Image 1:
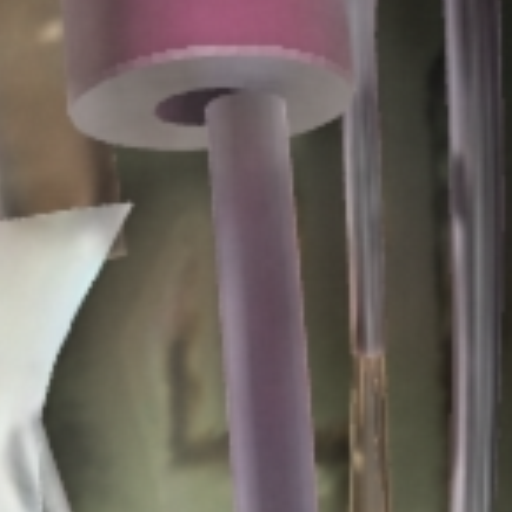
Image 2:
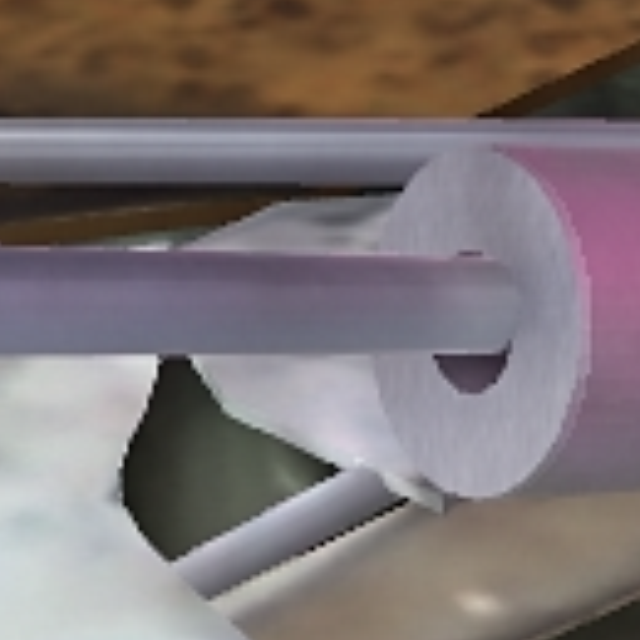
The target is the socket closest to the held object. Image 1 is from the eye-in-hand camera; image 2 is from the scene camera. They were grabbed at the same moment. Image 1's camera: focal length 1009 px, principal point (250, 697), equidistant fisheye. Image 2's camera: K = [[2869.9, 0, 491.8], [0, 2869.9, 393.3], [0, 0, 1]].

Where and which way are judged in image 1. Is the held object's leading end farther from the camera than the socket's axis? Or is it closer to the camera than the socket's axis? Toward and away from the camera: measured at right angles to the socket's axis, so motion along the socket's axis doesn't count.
closer
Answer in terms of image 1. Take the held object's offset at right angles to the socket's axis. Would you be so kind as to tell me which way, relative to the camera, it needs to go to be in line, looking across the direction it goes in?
Away from the camera
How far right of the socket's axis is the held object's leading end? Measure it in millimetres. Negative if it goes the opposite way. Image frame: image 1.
2.0
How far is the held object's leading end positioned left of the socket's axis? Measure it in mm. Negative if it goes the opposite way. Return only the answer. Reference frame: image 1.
-2.0
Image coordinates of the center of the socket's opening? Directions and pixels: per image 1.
(212, 107)
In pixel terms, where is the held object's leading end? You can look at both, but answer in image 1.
(245, 105)
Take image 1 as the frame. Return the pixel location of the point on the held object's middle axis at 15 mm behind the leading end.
(265, 336)
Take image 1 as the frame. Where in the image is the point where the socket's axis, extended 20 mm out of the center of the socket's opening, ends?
(236, 410)
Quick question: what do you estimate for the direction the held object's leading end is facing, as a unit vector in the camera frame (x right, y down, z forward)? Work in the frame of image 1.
[-0.08, -0.97, -0.22]
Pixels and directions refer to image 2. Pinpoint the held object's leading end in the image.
(490, 305)
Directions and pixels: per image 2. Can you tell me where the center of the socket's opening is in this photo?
(469, 322)
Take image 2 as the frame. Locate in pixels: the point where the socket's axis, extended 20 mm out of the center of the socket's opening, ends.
(123, 329)
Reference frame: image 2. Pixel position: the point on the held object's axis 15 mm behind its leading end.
(234, 305)
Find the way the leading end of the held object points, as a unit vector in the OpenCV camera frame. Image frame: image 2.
[0.79, -0.02, 0.61]
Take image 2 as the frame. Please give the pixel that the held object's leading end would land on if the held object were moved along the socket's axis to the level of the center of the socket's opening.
(503, 305)
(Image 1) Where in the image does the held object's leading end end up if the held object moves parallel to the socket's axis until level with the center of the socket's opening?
(244, 93)
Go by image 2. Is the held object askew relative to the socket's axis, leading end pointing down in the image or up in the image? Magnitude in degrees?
1° down
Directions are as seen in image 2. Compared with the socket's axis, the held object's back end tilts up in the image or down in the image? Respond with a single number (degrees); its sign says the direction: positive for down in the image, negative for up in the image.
-1
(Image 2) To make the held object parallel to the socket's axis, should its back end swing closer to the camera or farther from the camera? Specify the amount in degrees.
1° farther
